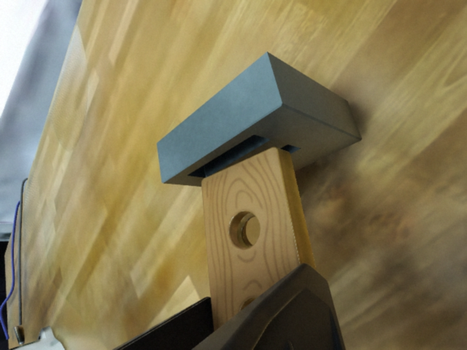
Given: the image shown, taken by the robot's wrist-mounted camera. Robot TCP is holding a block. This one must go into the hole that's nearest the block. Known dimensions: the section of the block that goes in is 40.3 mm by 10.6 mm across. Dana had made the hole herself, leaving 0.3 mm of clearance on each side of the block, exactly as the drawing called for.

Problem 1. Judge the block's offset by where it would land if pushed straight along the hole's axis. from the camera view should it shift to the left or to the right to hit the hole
to the left
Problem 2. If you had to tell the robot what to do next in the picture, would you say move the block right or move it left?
I'd say move it left.
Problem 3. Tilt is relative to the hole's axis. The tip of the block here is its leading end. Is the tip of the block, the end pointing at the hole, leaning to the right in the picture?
Yes
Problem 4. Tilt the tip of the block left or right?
Left
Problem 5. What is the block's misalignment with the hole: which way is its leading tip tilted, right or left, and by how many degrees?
Right, 3.9 degrees
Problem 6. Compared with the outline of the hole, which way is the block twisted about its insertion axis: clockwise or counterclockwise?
It's twisted clockwise.
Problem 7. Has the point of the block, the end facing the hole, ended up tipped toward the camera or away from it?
Away from it
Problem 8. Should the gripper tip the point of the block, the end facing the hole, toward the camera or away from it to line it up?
Toward the camera
